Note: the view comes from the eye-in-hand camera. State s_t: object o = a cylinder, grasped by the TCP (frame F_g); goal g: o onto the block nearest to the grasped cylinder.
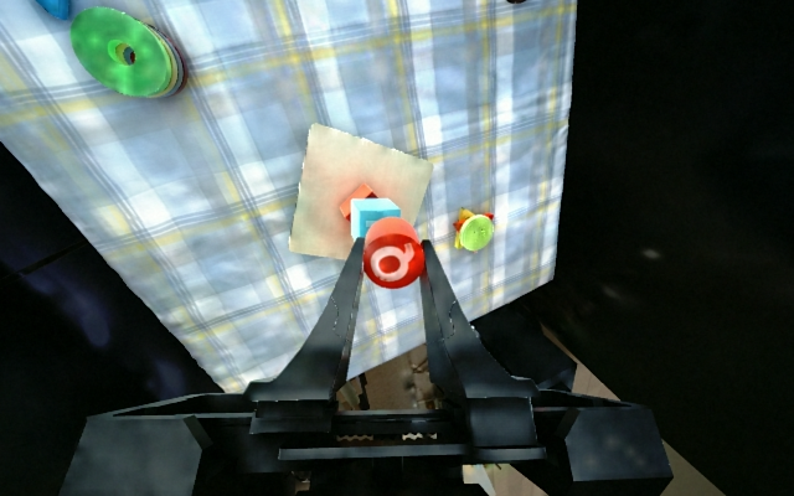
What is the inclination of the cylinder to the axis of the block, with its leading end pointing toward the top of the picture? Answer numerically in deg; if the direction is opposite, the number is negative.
-2

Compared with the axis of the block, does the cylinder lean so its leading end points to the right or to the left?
Right

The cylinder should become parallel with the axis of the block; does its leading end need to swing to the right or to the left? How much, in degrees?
15° left

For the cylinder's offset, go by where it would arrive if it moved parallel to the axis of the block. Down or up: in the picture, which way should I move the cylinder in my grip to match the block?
down

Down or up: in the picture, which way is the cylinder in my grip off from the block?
up
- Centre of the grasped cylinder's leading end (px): (391, 241)
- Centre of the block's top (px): (380, 230)
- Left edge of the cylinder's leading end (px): (365, 242)
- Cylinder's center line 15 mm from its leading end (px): (392, 252)
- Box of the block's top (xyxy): [358, 209, 401, 251]
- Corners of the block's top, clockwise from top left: (358, 210), (401, 209), (398, 248), (358, 251)
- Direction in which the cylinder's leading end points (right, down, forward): [-0.06, -0.39, 0.92]
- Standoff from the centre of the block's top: 26.9 mm
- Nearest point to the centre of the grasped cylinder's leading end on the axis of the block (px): (391, 246)
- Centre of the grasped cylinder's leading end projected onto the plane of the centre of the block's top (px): (379, 226)
